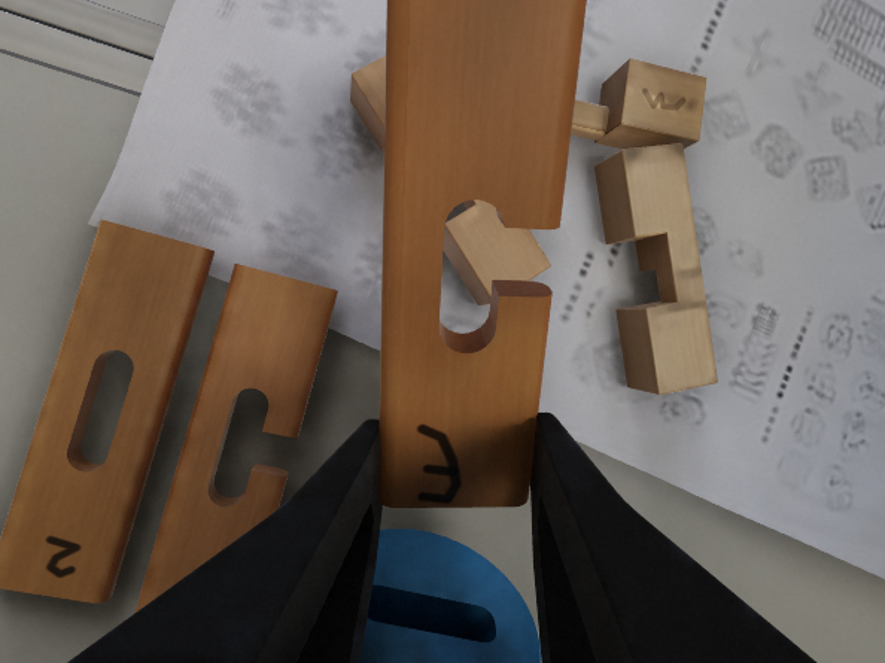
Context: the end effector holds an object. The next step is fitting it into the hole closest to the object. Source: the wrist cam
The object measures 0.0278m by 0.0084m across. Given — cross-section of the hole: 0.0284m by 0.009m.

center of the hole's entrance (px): [429, 613]
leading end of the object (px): [453, 492]
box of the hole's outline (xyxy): [360, 585, 496, 641]
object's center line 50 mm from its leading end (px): [471, 229]
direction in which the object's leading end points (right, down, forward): [-0.07, 0.94, 0.34]
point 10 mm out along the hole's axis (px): [445, 575]
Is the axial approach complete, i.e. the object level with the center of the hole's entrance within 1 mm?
no
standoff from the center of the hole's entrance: 29 mm
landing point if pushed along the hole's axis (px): [406, 607]
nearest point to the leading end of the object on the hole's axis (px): [478, 499]
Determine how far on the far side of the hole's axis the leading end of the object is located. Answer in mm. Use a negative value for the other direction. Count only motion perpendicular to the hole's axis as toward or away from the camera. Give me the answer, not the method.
-1
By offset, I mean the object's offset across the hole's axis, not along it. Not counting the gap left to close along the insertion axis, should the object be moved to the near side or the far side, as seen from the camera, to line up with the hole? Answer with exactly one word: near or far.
far
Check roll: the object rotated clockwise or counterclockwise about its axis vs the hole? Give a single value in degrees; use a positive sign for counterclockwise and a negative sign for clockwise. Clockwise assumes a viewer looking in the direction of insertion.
0.9
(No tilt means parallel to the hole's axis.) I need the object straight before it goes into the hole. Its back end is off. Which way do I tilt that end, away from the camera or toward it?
Away from the camera.
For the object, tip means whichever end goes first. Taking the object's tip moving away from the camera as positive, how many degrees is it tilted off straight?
4.5°
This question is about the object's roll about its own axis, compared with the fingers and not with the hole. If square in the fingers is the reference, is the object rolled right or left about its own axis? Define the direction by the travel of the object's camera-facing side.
right
